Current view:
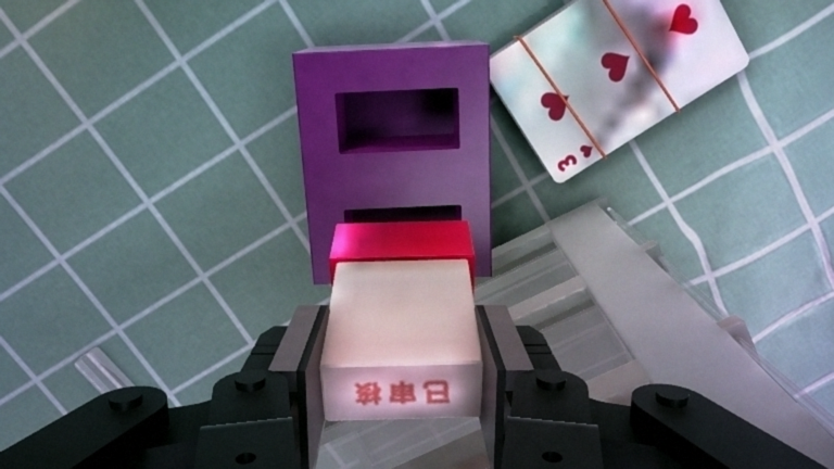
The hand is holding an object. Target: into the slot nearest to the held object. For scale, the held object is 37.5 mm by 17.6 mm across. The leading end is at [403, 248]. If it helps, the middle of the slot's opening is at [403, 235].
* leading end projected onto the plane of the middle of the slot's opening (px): [403, 215]
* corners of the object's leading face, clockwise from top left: [336, 222], [468, 219], [467, 273], [340, 276]
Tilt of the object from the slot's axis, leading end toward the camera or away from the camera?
toward
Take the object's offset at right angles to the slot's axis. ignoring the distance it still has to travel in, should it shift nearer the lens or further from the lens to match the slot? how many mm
further from the lens, 7.2 mm
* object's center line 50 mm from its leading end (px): [402, 352]
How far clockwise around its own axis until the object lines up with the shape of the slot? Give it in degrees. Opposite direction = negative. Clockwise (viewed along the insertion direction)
-1.1
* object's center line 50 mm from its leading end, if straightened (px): [402, 320]
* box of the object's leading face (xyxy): [336, 219, 468, 276]
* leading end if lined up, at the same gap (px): [403, 272]
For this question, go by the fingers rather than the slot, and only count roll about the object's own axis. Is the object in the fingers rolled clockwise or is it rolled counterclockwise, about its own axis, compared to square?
counterclockwise
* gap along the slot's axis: 35.8 mm
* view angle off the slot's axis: 17.4°
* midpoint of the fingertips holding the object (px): [402, 355]
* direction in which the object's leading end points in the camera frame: [-0.01, -0.45, 0.89]
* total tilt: 9.2°
